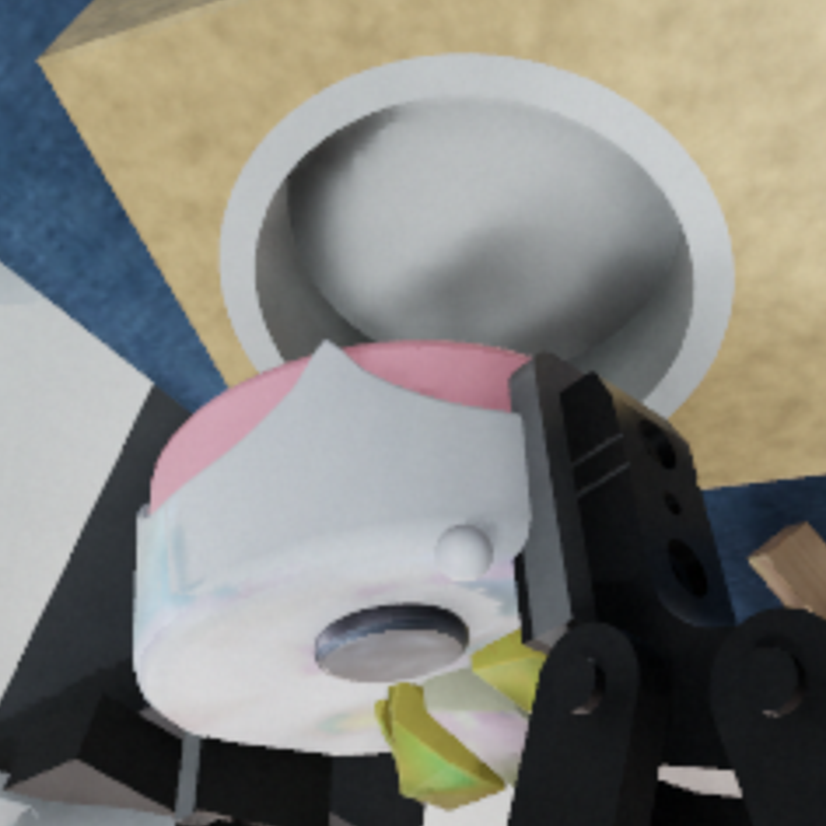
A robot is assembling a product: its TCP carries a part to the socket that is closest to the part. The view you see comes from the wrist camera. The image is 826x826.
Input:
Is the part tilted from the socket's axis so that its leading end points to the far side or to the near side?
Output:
Near side
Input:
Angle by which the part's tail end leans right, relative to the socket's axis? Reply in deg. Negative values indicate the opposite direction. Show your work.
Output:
Leading end at (387, 481)
30 mm back along its center line: (413, 675)
If it were straight, that would be at (353, 653)
The difference has a component of 63.0 px right
At about 7.77 px/mm, that's 63.0 / 7.77 = 8.1 mm
Its tail end leans asin(8.1 / 30) = 16° that way, so its leading end points left
Answer: 16
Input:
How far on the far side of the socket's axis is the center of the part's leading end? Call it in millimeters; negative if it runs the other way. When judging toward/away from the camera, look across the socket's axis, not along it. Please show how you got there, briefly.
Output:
Leading end at (387, 481), socket at (468, 305)
Gap along the axis ≈ 33.2 mm
Pushed straight in, it lands at (415, 342)
Its miss has a component of 45.3 px to the far side
Scale that way ≈ 4.73 px/mm
Offset = 45.3 / 4.73 = 9.6 mm
Answer: 9.6
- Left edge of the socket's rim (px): (254, 268)
